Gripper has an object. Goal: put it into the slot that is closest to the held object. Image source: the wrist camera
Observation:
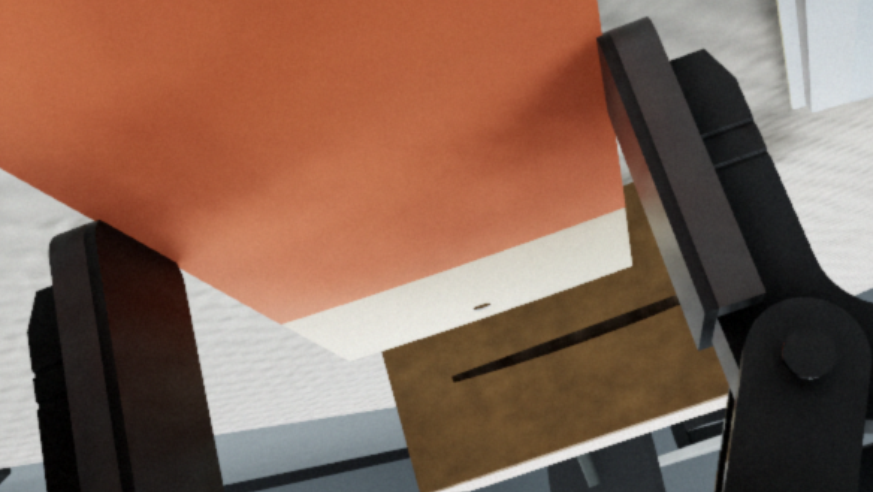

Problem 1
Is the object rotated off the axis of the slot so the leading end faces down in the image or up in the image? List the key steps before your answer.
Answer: Leading end at (488, 314)
50 mm back along its center line: (433, 246)
If it were straight, that would be at (402, 274)
The difference has a component of 26.8 px up in the image
At about 5.64 px/mm, that's 26.8 / 5.64 = 4.8 mm
Its back end leans asin(4.8 / 50) = 6° that way, so its leading end points down in the image
=> down

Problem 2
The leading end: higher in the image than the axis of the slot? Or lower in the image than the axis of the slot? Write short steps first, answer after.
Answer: Leading end at (488, 314), slot at (571, 339)
Gap along the axis ≈ 41.7 mm
Pushed straight in, it lands at (534, 335)
Its miss has a component of 4.9 px up in the image
Scale that way ≈ 3.73 px/mm
Offset = 4.9 / 3.73 = 1.3 mm
=> higher

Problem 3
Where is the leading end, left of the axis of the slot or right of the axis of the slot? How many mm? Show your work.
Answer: Leading end at (488, 314), slot at (571, 339)
Gap along the axis ≈ 41.7 mm
Pushed straight in, it lands at (534, 335)
Its miss has a component of 36.9 px left
Scale that way ≈ 3.66 px/mm
Offset = 36.9 / 3.66 = 10.1 mm
=> left, 10.1 mm

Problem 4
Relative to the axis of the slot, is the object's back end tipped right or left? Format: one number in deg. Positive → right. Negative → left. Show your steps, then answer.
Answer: Leading end at (488, 314)
50 mm back along its center line: (433, 246)
If it were straight, that would be at (402, 274)
The difference has a component of 29.7 px right
At about 5.37 px/mm, that's 29.7 / 5.37 = 5.5 mm
Its back end leans asin(5.5 / 50) = 6° that way, so its leading end points left
=> 6
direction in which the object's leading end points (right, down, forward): [0.21, 0.29, 0.93]
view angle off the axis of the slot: 14°
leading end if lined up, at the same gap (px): (531, 318)
